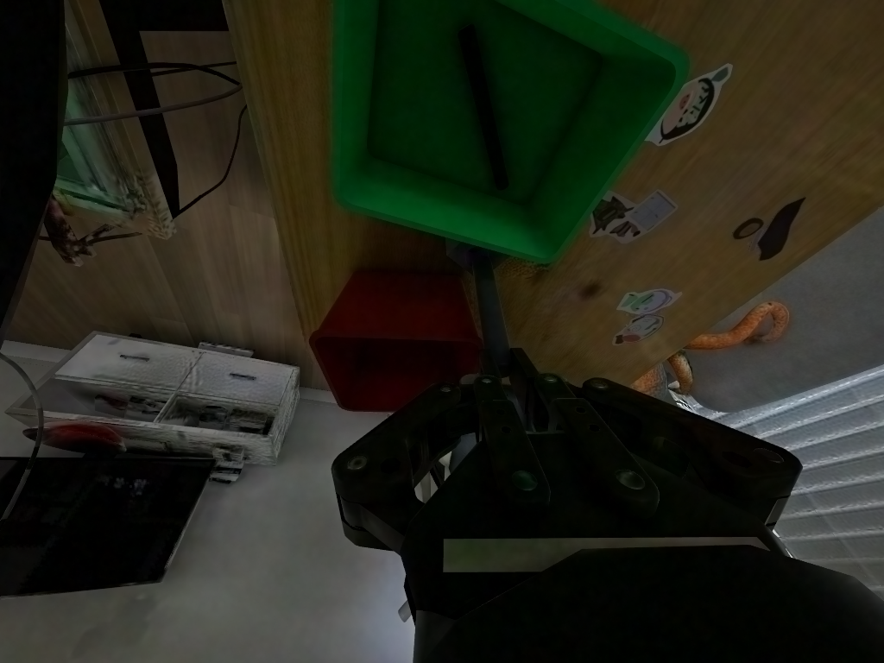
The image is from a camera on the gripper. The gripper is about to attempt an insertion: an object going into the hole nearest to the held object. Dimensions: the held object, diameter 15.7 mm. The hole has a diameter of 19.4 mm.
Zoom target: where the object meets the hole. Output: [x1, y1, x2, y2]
[430, 210, 530, 310]
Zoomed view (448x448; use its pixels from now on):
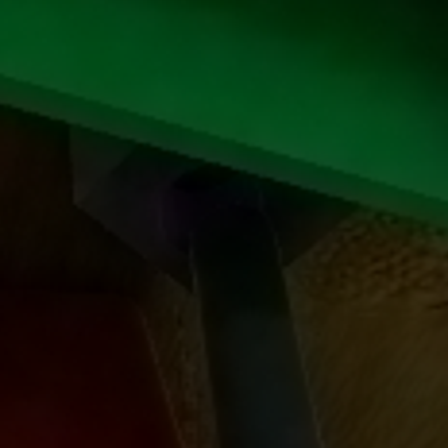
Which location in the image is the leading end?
(230, 235)
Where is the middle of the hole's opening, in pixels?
(211, 212)
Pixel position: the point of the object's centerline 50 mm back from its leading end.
(265, 427)
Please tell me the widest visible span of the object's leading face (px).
87 px
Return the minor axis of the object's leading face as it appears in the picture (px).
68 px
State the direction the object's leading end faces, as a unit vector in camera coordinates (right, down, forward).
[-0.02, -0.77, 0.64]
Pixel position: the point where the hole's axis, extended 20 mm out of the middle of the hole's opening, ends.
(223, 278)
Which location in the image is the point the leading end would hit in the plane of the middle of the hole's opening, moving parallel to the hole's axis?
(229, 227)
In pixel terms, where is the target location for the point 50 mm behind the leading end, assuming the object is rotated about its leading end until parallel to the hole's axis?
(268, 420)
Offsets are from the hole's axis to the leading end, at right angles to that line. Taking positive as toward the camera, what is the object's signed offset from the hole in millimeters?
-4.2 mm
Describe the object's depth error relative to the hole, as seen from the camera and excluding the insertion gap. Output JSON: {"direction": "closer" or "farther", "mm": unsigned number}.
{"direction": "farther", "mm": 4.2}
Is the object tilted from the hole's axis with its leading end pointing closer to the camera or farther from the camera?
closer
